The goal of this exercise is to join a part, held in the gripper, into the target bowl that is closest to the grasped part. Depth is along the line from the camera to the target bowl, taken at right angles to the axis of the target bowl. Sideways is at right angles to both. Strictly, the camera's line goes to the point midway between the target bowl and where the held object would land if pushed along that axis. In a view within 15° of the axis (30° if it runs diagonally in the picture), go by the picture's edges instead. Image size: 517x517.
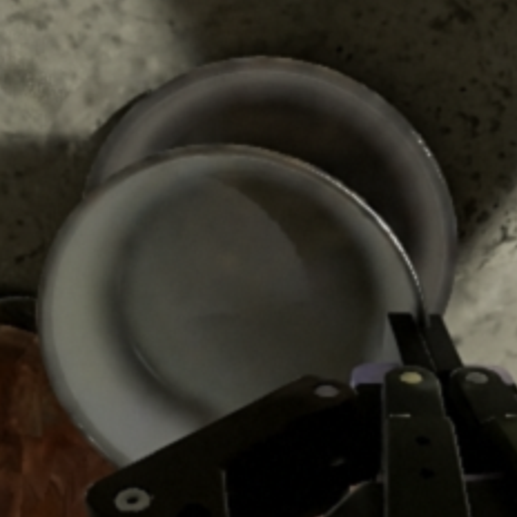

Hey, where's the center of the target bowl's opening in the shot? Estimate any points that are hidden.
[260, 257]
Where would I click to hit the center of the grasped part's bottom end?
[246, 299]
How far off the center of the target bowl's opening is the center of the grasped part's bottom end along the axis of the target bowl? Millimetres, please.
8.4 mm
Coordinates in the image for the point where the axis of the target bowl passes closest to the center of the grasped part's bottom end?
[257, 265]
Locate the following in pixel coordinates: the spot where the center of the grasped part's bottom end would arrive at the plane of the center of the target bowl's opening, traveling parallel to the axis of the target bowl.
[249, 290]
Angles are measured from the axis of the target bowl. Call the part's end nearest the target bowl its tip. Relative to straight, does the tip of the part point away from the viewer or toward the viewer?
away
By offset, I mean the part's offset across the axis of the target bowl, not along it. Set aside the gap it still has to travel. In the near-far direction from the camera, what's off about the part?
It's too far from the camera.
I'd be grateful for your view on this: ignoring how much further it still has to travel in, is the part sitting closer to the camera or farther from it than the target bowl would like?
farther
